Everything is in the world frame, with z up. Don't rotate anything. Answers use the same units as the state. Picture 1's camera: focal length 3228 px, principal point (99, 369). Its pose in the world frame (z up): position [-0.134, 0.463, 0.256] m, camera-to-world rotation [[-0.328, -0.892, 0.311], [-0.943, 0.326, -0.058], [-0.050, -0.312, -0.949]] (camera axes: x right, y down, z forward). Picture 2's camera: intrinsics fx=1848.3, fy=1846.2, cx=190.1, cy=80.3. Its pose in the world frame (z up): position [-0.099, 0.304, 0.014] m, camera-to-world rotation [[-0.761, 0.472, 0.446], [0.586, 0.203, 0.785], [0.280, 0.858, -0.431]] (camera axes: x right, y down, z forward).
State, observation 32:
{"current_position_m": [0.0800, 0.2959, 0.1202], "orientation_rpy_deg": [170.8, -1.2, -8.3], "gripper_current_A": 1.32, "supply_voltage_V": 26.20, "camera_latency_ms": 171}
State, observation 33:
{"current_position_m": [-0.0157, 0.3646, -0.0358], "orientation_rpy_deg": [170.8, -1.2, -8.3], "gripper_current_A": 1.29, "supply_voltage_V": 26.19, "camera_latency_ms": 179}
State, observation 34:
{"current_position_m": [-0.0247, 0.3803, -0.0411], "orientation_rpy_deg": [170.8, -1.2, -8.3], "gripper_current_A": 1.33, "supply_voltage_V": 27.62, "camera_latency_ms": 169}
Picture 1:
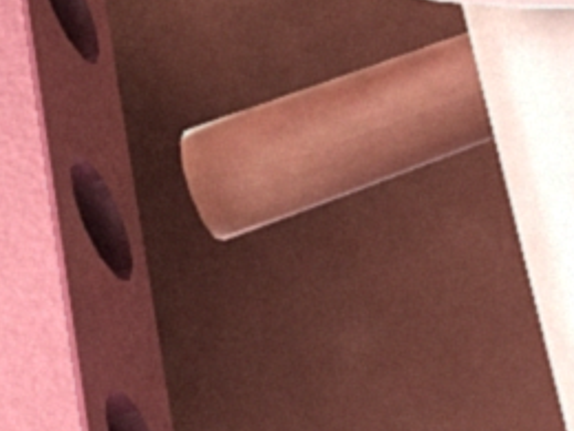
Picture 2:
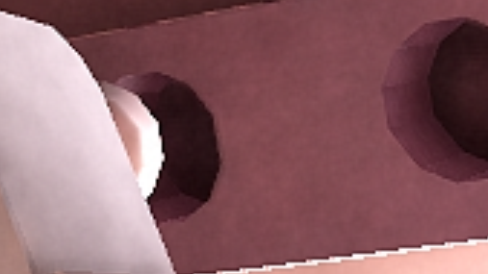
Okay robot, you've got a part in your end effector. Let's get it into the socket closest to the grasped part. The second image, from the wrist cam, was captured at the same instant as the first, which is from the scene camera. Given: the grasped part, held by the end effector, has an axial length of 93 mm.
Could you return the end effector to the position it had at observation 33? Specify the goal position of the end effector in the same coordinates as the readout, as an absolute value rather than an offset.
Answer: [-0.0157, 0.3646, -0.0358]
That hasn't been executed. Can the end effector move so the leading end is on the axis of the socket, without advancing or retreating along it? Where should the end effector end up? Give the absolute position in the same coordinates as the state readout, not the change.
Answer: [-0.0242, 0.3805, -0.0404]
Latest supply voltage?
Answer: 27.62 V
